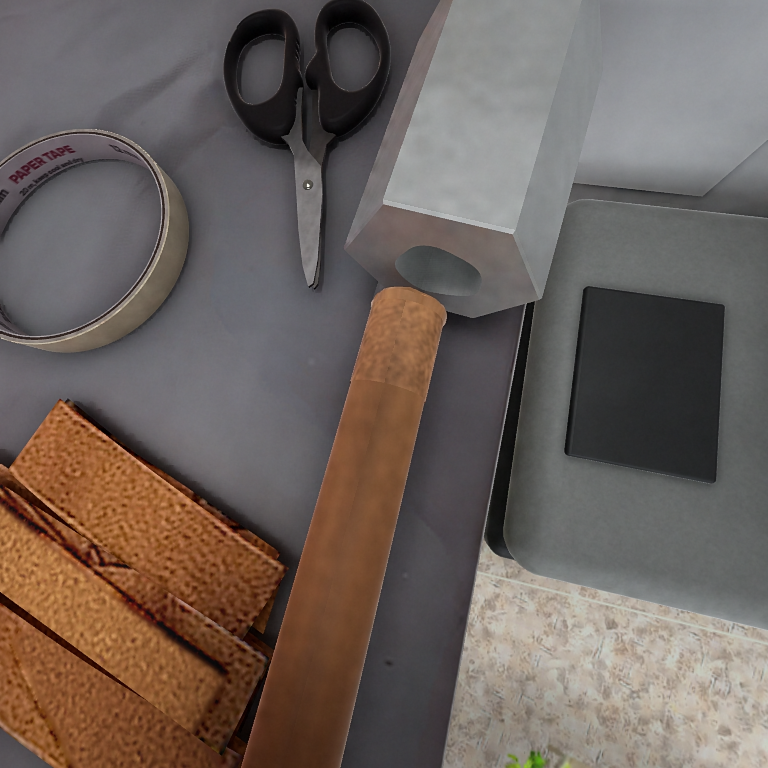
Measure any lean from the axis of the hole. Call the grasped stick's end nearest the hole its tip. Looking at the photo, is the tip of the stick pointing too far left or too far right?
It's pointing too far left.
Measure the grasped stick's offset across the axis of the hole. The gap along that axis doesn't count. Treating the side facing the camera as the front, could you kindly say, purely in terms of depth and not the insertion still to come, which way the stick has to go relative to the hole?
Toward the front
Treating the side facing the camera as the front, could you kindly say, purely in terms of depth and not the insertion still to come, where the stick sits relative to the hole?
Behind it
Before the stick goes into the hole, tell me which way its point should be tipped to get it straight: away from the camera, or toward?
Toward
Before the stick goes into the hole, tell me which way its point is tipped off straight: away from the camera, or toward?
Away
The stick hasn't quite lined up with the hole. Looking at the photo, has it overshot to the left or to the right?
It has overshot to the left.
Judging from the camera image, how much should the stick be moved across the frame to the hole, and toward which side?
4 mm toward the right
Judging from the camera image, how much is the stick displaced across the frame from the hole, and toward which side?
4 mm toward the left
